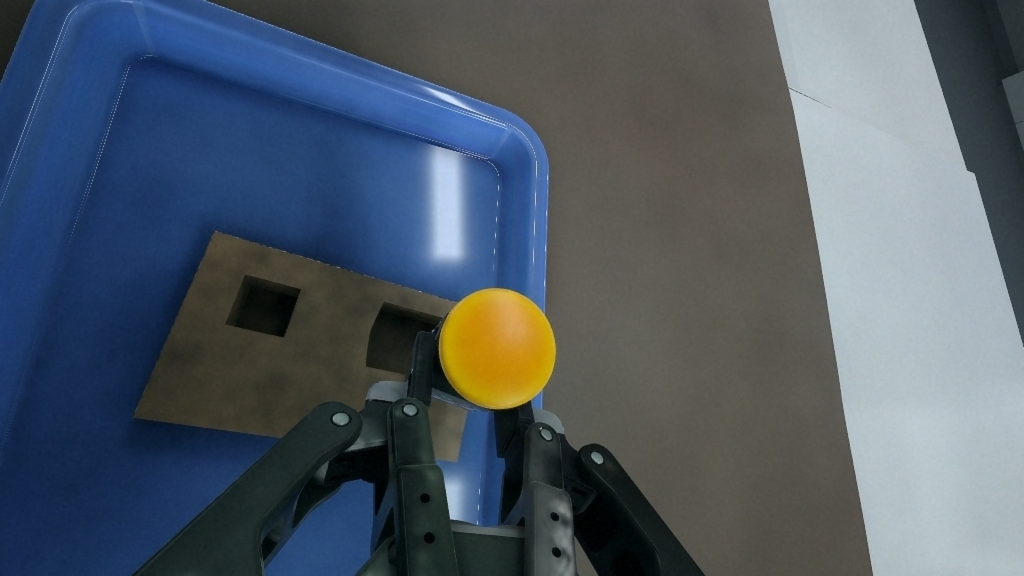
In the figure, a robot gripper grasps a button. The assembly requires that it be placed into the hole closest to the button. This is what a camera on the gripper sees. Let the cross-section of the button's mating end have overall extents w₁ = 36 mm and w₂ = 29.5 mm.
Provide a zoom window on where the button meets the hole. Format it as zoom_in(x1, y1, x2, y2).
zoom_in(240, 200, 570, 530)
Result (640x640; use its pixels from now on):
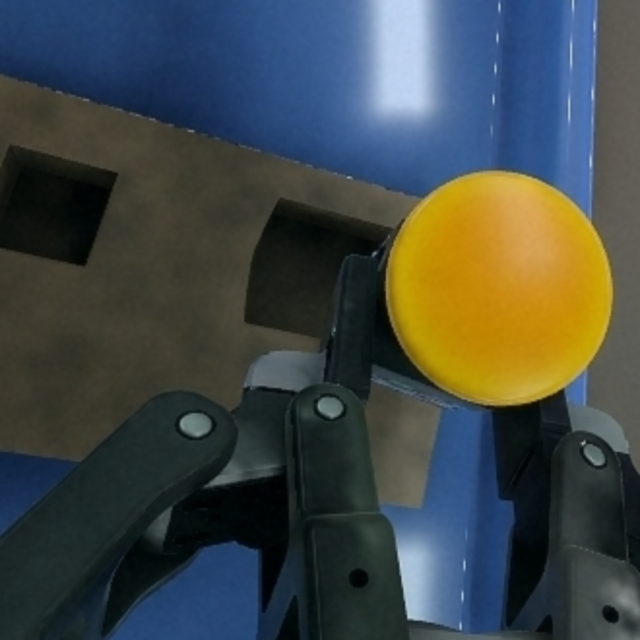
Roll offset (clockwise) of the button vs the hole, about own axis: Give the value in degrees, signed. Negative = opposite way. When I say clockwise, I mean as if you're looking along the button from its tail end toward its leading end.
10
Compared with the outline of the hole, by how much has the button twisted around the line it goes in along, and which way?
Clockwise, 10°.
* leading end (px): (410, 332)
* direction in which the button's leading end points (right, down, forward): [-0.33, 0.29, 0.90]
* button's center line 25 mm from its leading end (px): (433, 320)
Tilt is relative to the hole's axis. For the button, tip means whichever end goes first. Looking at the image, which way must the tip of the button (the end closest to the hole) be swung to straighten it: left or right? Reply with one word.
left
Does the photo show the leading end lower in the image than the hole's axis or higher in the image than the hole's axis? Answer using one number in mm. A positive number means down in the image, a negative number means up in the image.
15.9
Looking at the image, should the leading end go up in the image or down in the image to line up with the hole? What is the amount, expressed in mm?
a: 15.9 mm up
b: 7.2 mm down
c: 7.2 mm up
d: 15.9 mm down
a
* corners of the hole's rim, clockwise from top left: (270, 194), (411, 233), (384, 352), (234, 320)
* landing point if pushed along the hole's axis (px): (379, 334)
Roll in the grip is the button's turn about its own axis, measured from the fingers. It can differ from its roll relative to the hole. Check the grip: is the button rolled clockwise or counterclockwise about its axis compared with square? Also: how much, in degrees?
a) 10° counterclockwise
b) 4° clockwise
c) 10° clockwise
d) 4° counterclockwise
c
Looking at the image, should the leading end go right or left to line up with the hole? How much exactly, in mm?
left, 15.0 mm
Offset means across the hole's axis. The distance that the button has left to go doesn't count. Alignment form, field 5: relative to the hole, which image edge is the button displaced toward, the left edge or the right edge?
Right edge
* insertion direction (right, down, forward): [-0.44, 0.20, 0.88]
